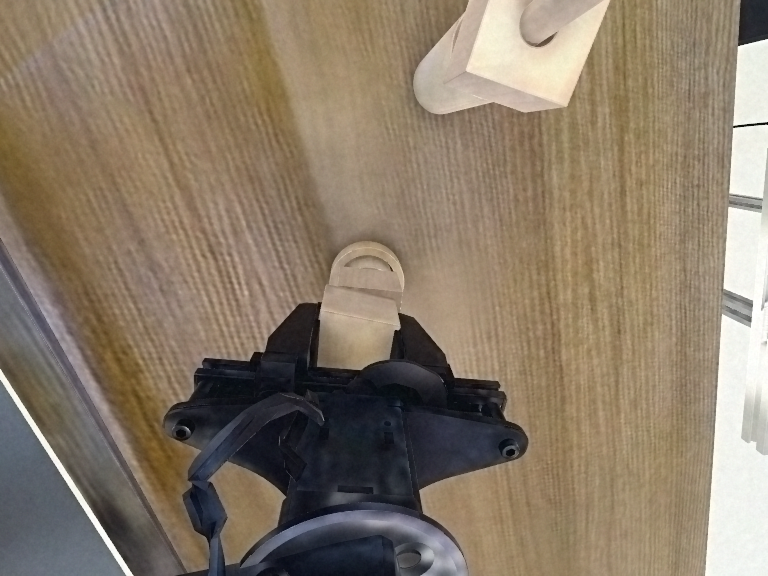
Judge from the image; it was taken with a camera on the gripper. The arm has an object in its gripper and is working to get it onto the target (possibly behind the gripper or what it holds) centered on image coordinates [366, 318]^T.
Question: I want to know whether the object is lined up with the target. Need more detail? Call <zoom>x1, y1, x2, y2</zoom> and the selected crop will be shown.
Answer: <zoom>270, 220, 440, 390</zoom>
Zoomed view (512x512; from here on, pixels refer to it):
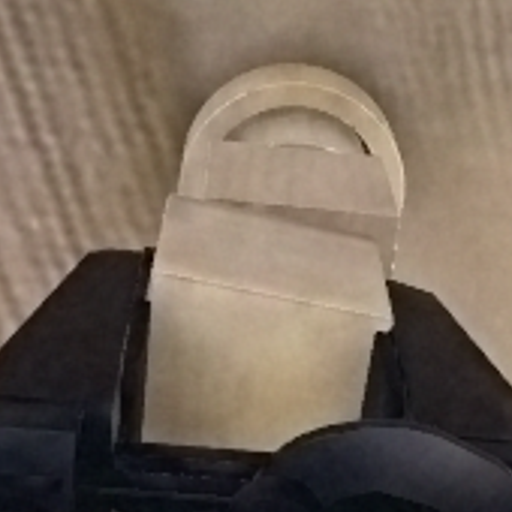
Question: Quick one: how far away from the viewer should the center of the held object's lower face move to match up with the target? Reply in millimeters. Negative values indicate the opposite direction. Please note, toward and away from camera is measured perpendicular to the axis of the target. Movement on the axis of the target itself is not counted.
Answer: 0
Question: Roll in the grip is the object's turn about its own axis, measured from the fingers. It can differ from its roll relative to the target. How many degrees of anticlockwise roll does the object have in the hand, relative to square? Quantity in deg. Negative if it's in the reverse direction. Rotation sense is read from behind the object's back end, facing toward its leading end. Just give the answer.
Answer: -7
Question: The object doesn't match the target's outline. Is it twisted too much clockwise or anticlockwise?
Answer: clockwise
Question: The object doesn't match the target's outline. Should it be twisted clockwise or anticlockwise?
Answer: anticlockwise
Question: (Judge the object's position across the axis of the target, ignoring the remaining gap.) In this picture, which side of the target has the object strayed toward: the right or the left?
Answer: It has strayed toward the left.
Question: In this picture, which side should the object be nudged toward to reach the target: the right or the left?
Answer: It should be nudged toward the right.
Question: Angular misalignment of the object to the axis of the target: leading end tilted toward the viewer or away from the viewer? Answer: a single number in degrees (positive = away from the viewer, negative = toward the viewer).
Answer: 0
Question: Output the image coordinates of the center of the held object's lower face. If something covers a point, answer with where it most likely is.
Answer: [251, 303]
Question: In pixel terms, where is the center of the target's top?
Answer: [292, 297]
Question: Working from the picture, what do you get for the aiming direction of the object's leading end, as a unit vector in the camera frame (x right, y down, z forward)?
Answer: [-0.06, -0.33, 0.94]
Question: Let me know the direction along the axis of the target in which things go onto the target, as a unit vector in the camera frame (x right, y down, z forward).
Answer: [-0.07, -0.34, 0.94]
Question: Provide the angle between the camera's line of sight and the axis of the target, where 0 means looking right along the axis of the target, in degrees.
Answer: 24 deg
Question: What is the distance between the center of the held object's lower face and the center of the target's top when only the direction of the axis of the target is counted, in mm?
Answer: 2 mm
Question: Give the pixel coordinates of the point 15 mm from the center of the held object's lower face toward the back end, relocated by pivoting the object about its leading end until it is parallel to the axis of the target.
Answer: [252, 348]
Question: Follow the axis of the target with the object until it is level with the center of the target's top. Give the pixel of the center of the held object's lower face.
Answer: [251, 297]
